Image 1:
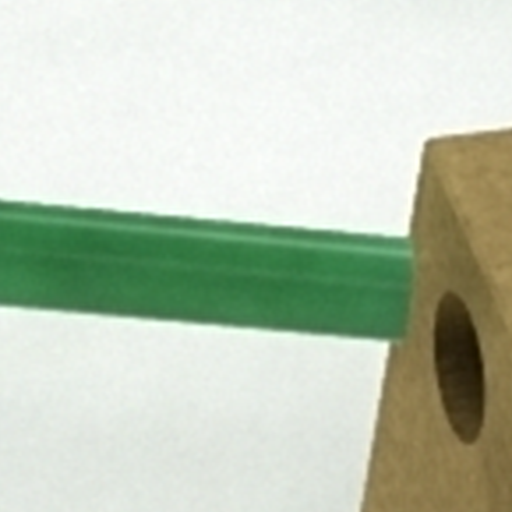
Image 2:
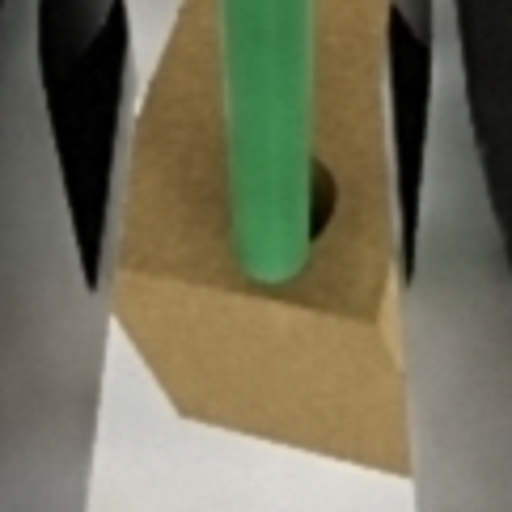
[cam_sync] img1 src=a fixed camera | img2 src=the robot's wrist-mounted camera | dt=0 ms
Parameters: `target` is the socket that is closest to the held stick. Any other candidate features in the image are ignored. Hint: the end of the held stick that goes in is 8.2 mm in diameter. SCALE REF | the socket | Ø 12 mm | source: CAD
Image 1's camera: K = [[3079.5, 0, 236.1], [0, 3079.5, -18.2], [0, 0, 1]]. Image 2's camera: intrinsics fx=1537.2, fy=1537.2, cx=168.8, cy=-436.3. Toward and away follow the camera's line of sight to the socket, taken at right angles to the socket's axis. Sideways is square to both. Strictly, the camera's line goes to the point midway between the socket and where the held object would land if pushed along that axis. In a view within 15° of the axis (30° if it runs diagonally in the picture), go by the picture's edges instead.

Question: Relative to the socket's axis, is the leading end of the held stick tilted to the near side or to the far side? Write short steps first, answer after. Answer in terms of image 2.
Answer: Leading end at (271, 244)
30 mm back along its center line: (269, 103)
If it were straight, that would be at (187, 81)
The difference has a component of 50.9 px to the near side
At about 8.73 px/mm, that's 50.9 / 8.73 = 5.8 mm
Its tail end leans asin(5.8 / 30) = 11° that way, so its leading end points to the far side
Final answer: far side
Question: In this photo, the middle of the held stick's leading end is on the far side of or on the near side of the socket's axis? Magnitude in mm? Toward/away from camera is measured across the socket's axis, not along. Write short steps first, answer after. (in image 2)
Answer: Image 2: leading end at (271, 244), socket at (285, 201)
Image 1: leading end at (406, 290), socket at (458, 367)
Let g be the gap along the axis, d the offset away from image 2's camera, and s the offset to the right in image 2
s ≈ -3.5 mm
In image 2 it looks -3.0 mm out along the axis: 0.56 g + 0.83 d + 0.01 s = -3.0
In image 1 it looks 3.1 mm out along the axis: 0.95 g + 0.03 d + 0.31 s = 3.1
Solving: g = 4.6 mm, d = -6.7 mm
Final answer: 6.7 mm to the near side
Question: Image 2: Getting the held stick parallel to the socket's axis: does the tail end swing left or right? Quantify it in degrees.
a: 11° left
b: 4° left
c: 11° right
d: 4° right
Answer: a
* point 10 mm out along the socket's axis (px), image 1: (334, 384)
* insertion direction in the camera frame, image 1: [0.96, -0.10, 0.25]
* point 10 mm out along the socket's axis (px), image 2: (261, 151)
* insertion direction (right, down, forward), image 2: [0.31, 0.77, 0.56]
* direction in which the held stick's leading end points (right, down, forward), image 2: [0.05, 0.74, 0.67]
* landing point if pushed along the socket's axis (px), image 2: (282, 266)
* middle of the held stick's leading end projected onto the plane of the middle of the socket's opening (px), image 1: (463, 282)
